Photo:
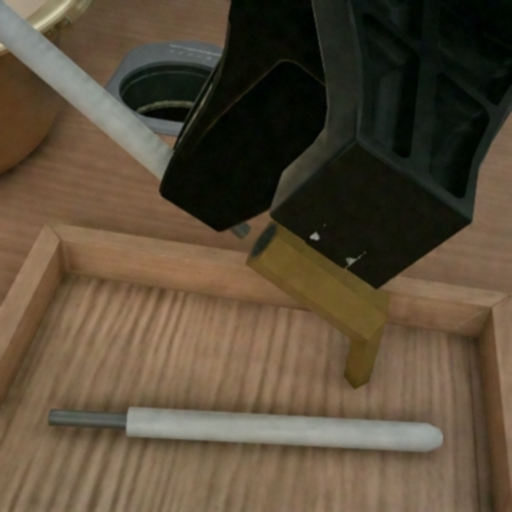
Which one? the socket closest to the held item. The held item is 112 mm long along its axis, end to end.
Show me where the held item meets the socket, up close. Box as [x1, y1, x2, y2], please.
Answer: [220, 190, 320, 290]
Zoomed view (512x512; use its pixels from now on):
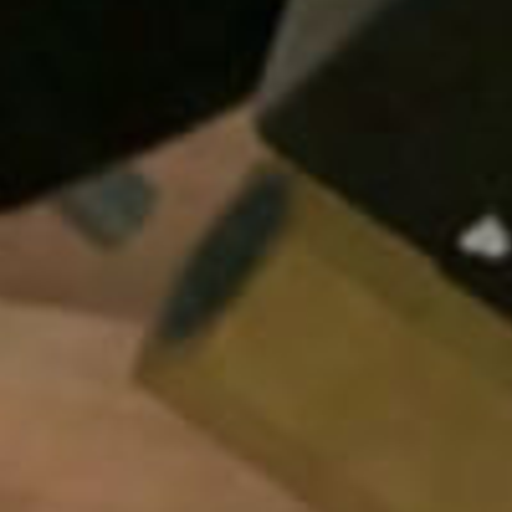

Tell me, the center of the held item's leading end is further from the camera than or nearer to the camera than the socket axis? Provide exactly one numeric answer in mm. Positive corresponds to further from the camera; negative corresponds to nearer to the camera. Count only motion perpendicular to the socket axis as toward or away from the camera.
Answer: -1.5

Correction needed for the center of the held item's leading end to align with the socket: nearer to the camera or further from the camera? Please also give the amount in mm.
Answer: 1.5 mm further

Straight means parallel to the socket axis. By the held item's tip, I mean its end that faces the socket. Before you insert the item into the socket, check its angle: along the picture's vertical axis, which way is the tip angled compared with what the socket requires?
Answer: Down

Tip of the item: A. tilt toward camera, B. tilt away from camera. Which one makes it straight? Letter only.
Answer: A

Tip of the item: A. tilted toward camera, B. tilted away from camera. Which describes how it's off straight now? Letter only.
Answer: B
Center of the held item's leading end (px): [130, 221]
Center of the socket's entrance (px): [224, 258]
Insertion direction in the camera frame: [0.78, 0.56, 0.28]
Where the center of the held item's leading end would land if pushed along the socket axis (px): [216, 283]
